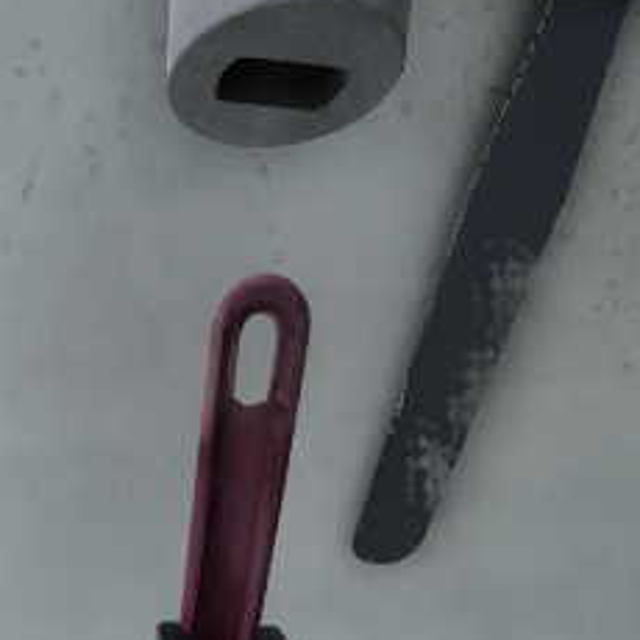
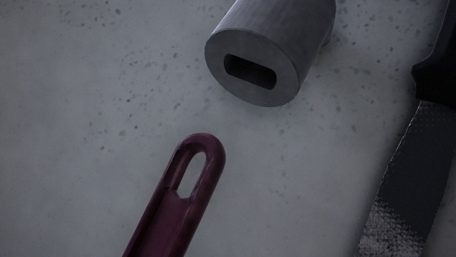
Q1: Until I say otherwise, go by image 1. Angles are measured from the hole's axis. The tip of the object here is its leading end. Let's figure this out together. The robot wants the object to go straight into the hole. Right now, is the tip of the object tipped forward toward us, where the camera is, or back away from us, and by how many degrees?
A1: Forward toward us, 14 degrees.
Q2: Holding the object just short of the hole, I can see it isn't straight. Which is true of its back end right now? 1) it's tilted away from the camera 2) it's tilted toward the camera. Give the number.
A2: 1
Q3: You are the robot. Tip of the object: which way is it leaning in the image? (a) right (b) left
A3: a
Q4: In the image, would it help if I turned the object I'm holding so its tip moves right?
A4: No
